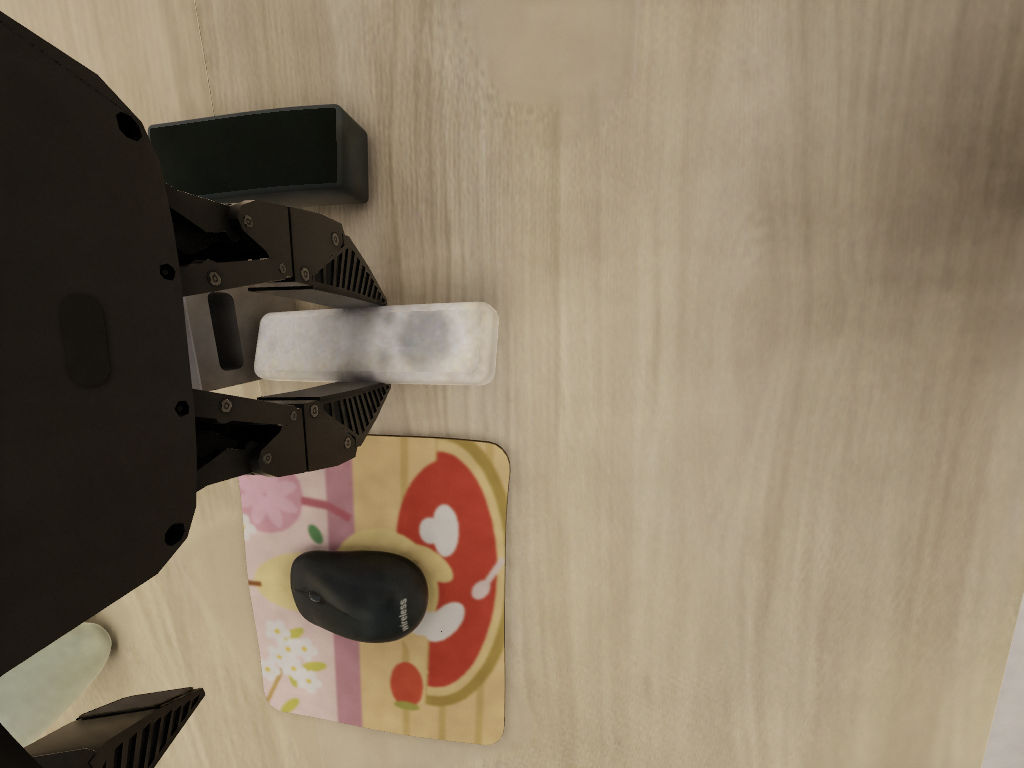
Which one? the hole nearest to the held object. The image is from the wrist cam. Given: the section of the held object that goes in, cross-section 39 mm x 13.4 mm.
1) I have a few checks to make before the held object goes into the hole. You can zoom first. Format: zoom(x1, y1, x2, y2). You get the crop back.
zoom(160, 150, 540, 530)
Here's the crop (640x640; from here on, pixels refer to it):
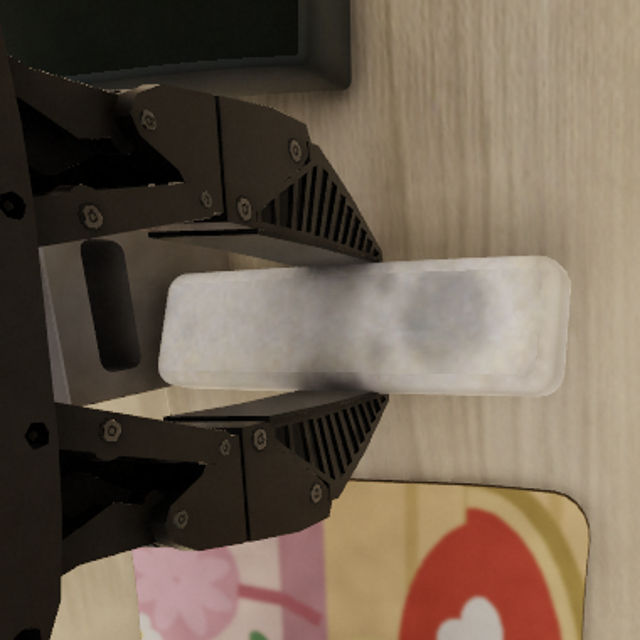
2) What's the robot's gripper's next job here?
Tilt the held object's back end 12 degrees to the far side, pivoting on its leading end. Turn it 19 degrees counterclockwise, as seen from its back end. Shift the held object 9 mm toward the top of the picture and 20 mm to the near side. Then guide it straight in.
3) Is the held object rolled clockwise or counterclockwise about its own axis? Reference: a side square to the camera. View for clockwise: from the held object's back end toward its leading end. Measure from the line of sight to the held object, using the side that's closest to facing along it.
clockwise
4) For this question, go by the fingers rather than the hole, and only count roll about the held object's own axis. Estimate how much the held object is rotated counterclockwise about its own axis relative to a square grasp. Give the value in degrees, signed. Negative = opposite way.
-14
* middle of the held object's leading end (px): (175, 330)
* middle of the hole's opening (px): (112, 306)
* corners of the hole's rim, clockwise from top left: (78, 238), (122, 240), (142, 366), (102, 374)
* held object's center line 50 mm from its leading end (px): (289, 329)
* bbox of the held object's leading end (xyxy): [155, 283, 195, 378]
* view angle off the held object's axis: 38 degrees
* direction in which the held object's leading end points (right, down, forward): [-0.95, -0.02, 0.32]
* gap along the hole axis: 4 mm
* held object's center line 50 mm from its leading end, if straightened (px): (309, 327)
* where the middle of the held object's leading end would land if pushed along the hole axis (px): (164, 331)
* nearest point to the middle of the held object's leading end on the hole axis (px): (124, 305)
